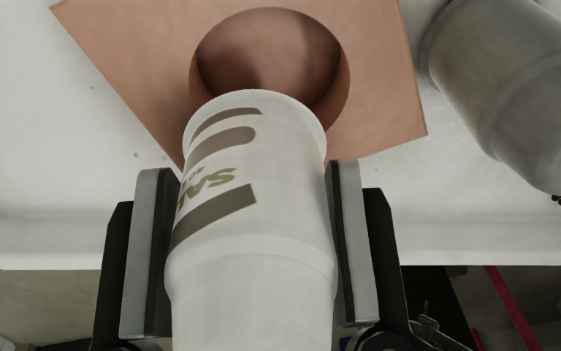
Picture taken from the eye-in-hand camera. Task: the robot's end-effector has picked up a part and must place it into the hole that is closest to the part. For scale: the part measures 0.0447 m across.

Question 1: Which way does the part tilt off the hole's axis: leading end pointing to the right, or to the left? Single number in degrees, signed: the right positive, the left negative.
0.0

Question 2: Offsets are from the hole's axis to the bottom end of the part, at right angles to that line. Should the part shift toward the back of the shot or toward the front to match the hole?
Toward the front

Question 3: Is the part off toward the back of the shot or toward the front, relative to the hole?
Toward the back

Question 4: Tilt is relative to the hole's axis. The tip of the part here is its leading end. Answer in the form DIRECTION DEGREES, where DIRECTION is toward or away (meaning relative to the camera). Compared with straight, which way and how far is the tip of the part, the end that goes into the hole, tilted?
toward 1.7

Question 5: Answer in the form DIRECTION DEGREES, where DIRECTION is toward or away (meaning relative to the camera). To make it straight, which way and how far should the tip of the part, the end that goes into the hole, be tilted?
away 1.7

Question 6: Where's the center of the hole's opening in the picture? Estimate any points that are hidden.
[269, 89]

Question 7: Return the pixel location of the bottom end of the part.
[255, 147]

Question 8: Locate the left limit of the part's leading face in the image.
[185, 148]

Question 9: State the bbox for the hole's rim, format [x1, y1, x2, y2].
[188, 6, 349, 152]

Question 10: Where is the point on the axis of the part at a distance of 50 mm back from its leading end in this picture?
[253, 289]

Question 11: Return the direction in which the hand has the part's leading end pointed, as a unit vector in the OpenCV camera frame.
[-0.04, -0.69, 0.72]

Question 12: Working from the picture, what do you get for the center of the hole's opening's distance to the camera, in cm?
12.3 cm

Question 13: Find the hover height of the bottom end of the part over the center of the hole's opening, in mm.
8.5 mm

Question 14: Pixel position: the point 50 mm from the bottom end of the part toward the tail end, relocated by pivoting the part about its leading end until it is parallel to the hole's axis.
[253, 285]

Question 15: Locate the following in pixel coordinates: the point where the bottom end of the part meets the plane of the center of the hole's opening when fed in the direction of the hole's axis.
[255, 132]
